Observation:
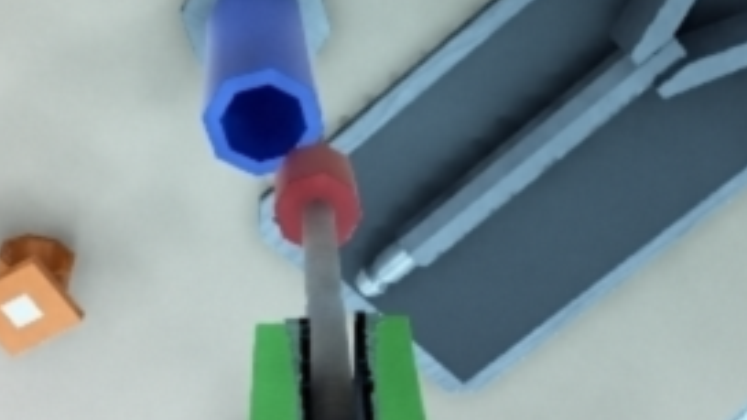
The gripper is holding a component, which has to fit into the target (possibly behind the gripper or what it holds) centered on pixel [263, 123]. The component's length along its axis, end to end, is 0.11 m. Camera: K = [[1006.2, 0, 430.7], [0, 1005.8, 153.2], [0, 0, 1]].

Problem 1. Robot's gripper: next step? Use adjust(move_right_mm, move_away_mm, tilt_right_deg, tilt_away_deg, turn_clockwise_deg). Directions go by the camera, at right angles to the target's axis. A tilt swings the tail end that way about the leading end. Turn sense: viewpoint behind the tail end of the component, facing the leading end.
adjust(-11.2, -0.7, 2, 8, 0)
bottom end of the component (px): [315, 179]
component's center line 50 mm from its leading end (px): [322, 271]
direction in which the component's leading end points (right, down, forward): [-0.13, -0.33, 0.93]
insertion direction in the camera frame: [-0.17, -0.46, 0.87]
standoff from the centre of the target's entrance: 31.9 mm
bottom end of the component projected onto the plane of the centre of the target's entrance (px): [306, 121]
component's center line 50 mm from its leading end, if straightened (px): [334, 302]
